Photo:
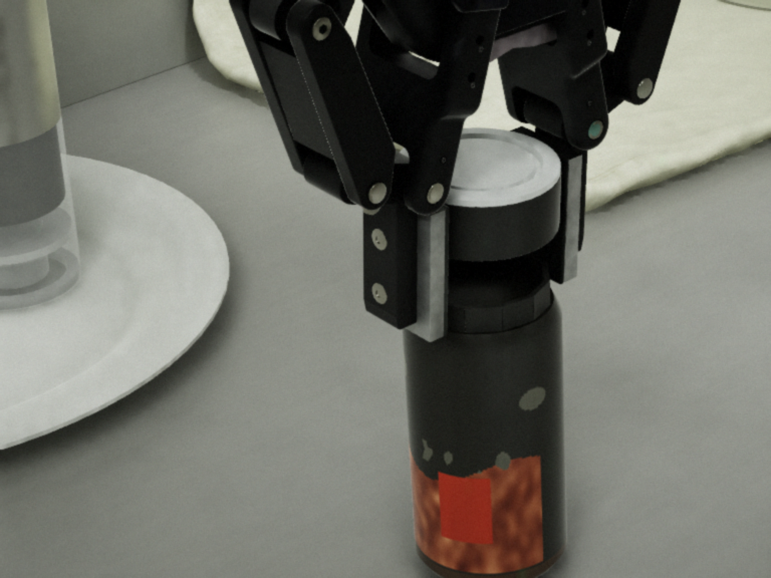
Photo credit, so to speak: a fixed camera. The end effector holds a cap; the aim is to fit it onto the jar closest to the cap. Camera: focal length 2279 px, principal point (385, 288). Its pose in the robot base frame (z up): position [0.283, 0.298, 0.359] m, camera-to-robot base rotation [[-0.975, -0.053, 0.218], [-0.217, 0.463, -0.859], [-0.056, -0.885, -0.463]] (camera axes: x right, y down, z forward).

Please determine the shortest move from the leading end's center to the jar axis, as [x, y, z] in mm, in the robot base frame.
[-1.1, 4.3, 0.0]
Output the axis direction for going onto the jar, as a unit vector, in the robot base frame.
[0.00, 0.00, -1.00]
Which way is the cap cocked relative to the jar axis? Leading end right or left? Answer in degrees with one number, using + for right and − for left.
-3
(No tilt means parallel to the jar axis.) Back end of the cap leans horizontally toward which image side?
Right
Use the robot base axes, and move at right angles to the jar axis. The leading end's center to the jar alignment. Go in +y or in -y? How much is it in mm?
+y, 4.3 mm
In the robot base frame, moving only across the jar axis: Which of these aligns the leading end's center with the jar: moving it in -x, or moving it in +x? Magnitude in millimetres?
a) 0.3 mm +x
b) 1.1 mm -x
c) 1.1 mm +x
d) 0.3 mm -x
b
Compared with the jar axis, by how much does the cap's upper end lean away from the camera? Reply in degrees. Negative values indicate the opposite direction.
-2
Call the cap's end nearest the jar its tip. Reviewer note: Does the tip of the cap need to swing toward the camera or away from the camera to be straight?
The tip needs to swing 2° toward the camera.
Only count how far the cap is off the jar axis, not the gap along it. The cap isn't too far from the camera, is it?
Yes, it is.
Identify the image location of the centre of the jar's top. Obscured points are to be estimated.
(479, 275)
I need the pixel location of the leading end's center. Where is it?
(477, 222)
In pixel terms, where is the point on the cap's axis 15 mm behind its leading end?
(477, 168)
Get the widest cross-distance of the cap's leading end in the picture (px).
164 px
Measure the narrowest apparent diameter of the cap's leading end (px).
76 px
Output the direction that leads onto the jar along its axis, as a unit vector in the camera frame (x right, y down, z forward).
[0.06, 0.88, 0.46]
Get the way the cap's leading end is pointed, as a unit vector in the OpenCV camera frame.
[0.01, 0.87, 0.49]
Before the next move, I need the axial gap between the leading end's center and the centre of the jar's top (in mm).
12.8 mm
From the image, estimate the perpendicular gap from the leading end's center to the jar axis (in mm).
4.5 mm
